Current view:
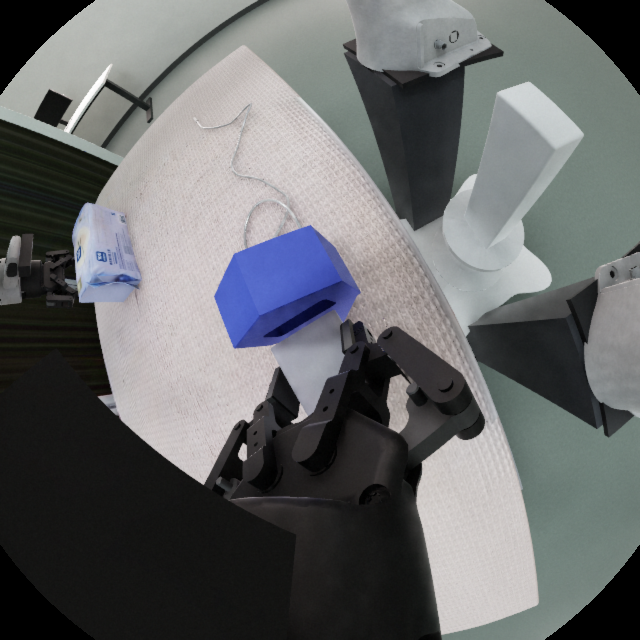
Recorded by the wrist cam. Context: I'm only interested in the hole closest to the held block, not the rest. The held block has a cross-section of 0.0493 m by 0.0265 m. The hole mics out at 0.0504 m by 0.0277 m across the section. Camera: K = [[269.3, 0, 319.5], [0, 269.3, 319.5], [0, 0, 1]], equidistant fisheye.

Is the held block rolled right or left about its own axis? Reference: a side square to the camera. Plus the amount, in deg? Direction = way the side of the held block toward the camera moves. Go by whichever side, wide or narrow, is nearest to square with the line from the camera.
Left, 4.9°
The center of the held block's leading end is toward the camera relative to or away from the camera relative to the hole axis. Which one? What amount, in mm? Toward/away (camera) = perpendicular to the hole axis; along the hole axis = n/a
Unclear from this view: somewhere between 6.0 mm toward and 6.0 mm away. I'd look again from closer, or from another side.
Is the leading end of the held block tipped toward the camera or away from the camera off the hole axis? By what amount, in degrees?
Away, 3.3°
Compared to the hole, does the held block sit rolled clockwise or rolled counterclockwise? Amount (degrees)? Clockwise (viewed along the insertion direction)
Clockwise, 15.9°
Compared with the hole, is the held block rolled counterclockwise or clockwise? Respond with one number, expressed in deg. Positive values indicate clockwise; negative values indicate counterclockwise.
15.9
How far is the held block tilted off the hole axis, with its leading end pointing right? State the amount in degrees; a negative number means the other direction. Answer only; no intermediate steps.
-4.1
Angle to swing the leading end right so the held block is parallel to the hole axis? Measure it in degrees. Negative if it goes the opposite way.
4.1
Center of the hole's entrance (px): (299, 319)
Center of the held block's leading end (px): (305, 332)
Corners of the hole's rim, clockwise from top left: (260, 337), (324, 298), (337, 303), (281, 336)
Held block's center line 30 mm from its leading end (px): (327, 370)
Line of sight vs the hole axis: 76.5°
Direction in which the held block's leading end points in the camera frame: [-0.50, -0.83, 0.25]
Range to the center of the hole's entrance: 18.1 cm
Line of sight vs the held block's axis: 76.1°
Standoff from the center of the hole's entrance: 8.7 mm
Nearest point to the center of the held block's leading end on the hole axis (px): (305, 331)
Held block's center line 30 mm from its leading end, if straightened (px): (324, 372)
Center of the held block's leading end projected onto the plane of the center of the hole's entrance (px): (299, 321)
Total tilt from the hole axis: 5.3°
